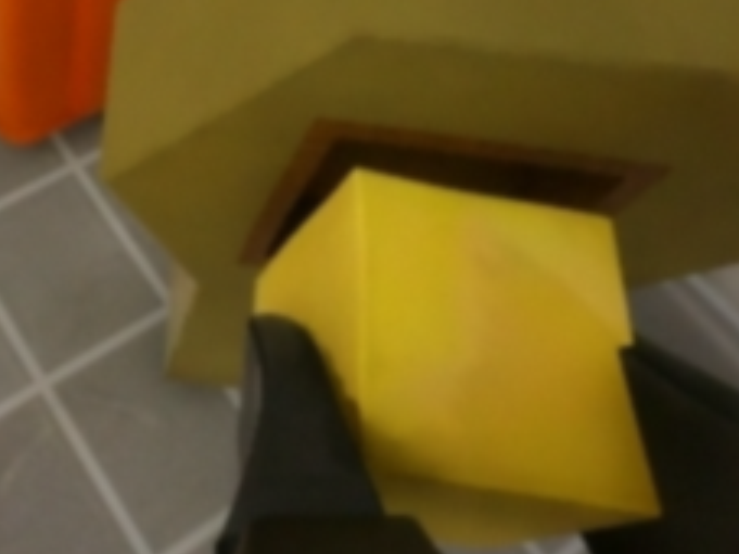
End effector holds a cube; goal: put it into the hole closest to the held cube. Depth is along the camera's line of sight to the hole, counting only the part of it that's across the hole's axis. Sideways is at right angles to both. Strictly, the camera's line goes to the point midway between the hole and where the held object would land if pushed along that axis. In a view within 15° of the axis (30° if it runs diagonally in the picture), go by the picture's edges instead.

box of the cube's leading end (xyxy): [251, 164, 620, 309]
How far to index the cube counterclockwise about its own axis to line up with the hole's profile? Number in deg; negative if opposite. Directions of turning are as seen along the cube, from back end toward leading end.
7
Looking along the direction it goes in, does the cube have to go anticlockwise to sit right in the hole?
Yes
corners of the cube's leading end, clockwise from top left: (354, 164), (620, 215), (462, 309), (251, 271)
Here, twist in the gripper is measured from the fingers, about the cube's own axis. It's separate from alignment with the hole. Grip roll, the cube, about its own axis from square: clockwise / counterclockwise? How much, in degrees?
clockwise, 9°
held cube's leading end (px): (416, 246)
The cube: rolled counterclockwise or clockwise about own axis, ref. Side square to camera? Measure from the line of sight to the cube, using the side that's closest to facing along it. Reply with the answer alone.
clockwise
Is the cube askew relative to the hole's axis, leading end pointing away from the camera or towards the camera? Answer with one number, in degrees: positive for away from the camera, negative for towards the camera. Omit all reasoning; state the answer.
1
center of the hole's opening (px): (425, 221)
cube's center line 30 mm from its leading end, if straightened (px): (436, 473)
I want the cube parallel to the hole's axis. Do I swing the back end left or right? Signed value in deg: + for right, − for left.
0
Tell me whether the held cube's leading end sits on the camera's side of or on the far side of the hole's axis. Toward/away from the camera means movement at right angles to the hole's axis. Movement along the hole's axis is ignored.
camera's side
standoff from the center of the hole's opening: 8 mm
